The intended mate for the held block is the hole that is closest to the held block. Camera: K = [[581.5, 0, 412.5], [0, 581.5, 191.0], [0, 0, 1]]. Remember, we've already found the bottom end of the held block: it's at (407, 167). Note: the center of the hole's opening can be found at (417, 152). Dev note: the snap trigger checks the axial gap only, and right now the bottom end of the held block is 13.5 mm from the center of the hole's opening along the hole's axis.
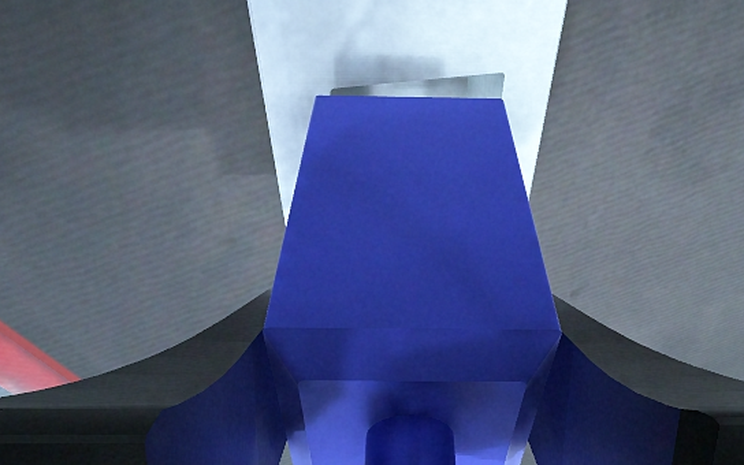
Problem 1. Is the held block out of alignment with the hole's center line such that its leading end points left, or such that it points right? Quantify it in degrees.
Right, 11°

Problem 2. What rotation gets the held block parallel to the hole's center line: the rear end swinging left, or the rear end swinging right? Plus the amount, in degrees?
Right, 11°

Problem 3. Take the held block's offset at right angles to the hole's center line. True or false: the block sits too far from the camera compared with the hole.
False

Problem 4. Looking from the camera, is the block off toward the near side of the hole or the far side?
Near side

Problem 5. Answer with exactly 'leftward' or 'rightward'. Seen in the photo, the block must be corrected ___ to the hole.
rightward

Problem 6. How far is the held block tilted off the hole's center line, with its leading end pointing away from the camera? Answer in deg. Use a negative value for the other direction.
3
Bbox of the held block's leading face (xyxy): [317, 92, 501, 228]
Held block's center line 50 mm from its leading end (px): (408, 318)
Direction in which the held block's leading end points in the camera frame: [-0.01, -0.65, 0.76]
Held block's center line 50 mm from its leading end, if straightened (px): (458, 314)
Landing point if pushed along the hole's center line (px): (397, 138)
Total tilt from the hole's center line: 12°
